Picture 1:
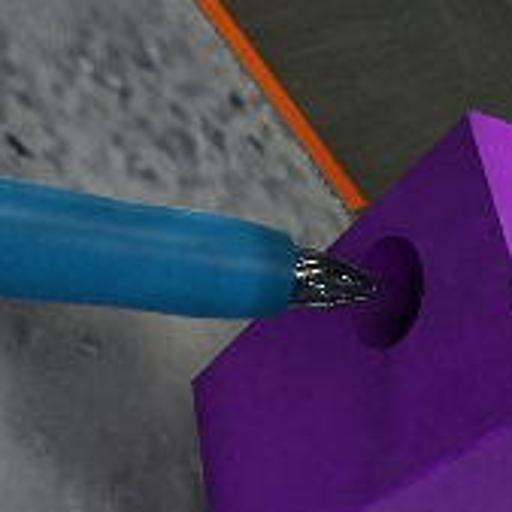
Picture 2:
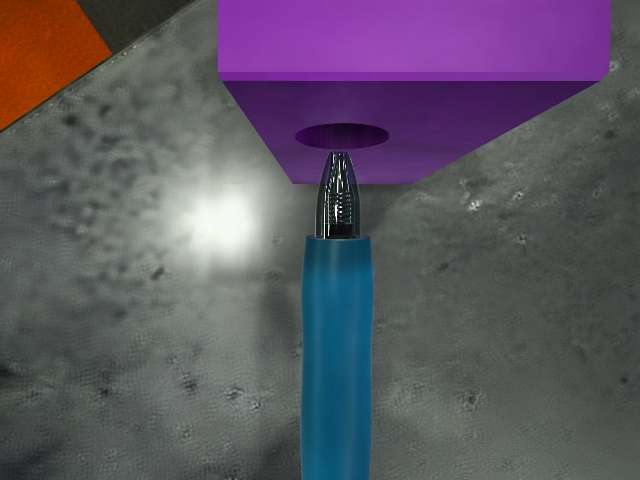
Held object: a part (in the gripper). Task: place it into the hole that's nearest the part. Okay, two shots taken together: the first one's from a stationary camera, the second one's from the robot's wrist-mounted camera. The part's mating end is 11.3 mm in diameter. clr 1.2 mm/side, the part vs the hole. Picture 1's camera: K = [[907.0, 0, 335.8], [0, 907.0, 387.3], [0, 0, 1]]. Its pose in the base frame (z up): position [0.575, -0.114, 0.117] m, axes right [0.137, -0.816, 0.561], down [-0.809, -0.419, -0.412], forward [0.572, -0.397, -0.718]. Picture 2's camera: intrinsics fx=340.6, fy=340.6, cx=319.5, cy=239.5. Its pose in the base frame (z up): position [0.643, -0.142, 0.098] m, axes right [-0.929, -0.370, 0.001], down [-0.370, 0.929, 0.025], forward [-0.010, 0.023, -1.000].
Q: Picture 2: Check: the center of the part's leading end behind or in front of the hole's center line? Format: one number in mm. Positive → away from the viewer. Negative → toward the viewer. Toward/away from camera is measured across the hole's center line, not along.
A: 0
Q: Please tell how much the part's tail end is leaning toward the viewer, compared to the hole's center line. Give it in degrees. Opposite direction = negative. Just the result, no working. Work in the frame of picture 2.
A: -5
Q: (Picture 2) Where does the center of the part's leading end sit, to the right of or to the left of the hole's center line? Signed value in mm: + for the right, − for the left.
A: 0
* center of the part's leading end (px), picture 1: (370, 287)
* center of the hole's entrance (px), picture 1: (385, 293)
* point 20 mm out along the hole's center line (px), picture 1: (235, 262)
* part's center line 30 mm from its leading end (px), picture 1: (115, 254)
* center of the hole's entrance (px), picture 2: (341, 138)
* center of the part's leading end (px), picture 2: (338, 152)
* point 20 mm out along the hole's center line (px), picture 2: (340, 276)
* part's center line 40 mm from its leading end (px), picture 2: (337, 411)
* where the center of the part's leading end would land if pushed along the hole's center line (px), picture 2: (338, 138)
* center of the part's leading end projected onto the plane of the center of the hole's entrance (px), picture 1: (383, 290)
